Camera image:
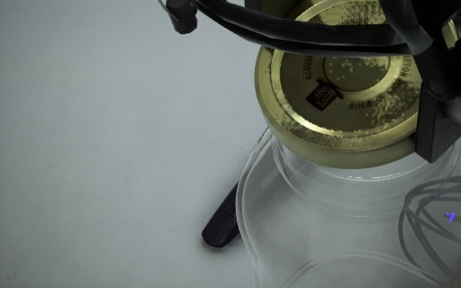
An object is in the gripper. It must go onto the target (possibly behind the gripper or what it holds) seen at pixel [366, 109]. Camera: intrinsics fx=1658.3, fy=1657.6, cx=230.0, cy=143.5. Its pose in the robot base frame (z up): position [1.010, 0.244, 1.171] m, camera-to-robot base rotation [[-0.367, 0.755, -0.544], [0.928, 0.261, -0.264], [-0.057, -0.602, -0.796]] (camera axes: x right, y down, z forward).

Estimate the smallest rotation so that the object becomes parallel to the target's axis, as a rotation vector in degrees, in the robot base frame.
[-7, -9, 0]
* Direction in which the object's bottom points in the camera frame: [0.23, 0.51, 0.83]
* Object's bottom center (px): (361, 79)
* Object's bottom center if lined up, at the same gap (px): (366, 90)

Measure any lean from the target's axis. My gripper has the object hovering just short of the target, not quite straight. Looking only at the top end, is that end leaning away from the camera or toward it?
Toward the camera.

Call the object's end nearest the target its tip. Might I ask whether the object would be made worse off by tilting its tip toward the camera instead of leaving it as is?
No
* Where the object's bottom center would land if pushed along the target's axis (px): (361, 98)

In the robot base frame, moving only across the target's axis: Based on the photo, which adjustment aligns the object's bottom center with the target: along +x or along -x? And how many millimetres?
+x, 3.7 mm

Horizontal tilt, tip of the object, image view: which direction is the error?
Right

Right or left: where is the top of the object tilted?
left
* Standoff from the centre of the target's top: 10.0 mm

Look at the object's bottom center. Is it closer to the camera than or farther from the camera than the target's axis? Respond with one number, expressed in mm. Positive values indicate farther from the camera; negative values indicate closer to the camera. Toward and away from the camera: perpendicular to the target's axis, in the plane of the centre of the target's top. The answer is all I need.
+4.5

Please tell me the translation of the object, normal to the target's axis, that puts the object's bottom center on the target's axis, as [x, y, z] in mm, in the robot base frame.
[3.7, 3.0, 0.0]

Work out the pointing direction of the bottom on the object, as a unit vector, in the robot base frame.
[-0.15, 0.13, -0.98]

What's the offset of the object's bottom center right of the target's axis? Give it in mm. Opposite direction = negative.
-1.7

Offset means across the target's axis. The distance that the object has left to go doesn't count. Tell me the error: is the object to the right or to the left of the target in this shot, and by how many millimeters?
To the left, 1.7 millimeters
